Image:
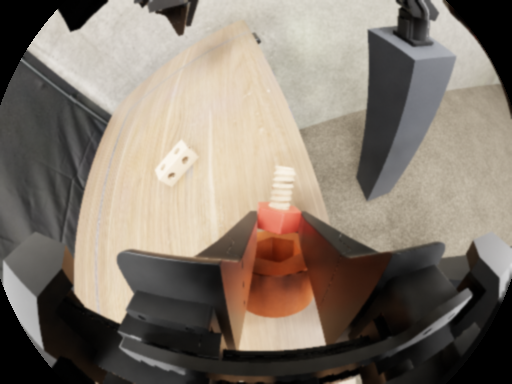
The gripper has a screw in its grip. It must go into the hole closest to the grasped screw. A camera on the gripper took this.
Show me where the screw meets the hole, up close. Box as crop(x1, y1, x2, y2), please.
crop(210, 130, 370, 290)
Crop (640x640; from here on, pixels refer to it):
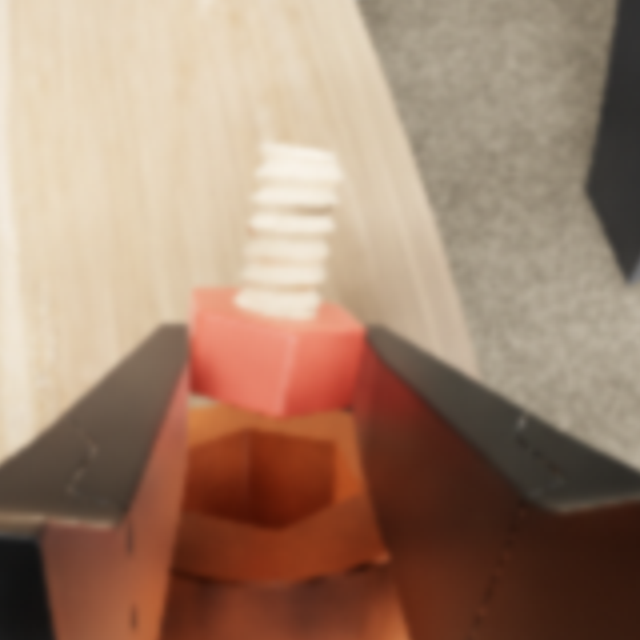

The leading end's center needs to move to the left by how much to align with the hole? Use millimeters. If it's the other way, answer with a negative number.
+0.2

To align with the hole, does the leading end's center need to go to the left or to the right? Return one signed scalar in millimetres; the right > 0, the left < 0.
-0.2

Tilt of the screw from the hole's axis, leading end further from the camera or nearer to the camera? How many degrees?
nearer, 4°

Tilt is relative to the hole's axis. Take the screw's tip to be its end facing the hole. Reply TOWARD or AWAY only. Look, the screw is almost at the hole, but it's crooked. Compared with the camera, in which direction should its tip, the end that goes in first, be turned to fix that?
AWAY

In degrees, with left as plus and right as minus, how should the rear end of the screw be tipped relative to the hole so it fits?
+10°

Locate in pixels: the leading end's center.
(262,385)

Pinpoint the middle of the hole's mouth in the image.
(260,473)

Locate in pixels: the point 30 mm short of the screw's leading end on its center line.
(297,184)

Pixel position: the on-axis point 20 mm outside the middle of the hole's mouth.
(261,353)

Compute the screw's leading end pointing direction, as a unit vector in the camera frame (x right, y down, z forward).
[-0.14, 0.98, 0.16]

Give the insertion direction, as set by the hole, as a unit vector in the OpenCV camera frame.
[0.03, 0.98, 0.20]

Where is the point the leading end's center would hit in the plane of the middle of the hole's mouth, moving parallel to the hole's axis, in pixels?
(261,472)

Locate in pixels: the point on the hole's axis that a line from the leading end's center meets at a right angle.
(261,386)
